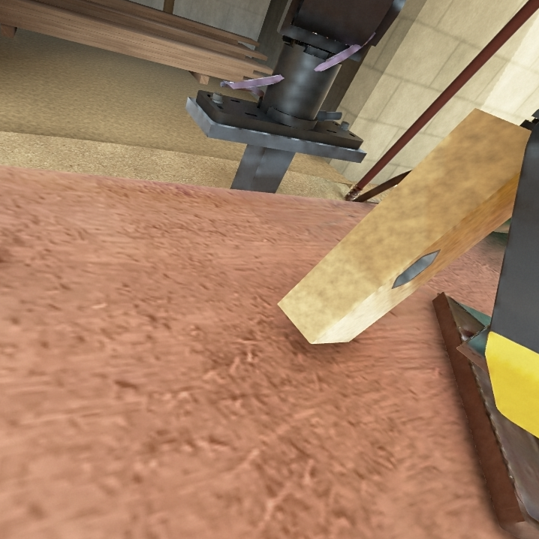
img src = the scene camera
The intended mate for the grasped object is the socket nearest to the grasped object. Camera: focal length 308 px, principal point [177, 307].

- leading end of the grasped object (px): [476, 333]
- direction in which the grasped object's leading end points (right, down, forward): [-0.51, -0.70, 0.51]
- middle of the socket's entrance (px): [415, 270]
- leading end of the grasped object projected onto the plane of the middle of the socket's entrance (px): [400, 272]
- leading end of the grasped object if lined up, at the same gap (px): [487, 328]
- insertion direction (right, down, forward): [-0.43, -0.73, 0.53]

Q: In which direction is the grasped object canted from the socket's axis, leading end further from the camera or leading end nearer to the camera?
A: nearer

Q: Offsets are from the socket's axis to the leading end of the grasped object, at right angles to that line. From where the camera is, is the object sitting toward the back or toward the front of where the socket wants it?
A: front

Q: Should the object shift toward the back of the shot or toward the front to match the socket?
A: Toward the back
